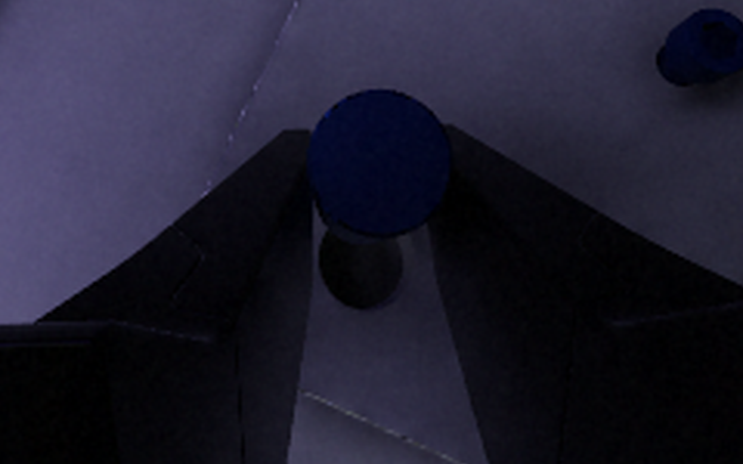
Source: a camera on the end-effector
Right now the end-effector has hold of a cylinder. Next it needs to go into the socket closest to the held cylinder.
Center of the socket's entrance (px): (367, 258)
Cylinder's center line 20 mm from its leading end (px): (368, 185)
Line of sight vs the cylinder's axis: 5°
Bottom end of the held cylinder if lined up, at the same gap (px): (371, 256)
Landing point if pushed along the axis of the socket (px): (359, 200)

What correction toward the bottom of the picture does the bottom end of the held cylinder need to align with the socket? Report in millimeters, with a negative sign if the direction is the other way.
+9.9

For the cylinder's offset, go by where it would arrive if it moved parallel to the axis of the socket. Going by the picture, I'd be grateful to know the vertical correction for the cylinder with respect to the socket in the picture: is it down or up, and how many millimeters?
Down, 9.9 mm

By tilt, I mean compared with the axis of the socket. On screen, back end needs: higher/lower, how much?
Higher, 3°

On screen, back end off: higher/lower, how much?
Lower, 3°

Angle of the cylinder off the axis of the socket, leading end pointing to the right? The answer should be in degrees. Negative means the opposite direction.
+3
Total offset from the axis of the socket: 10.0 mm
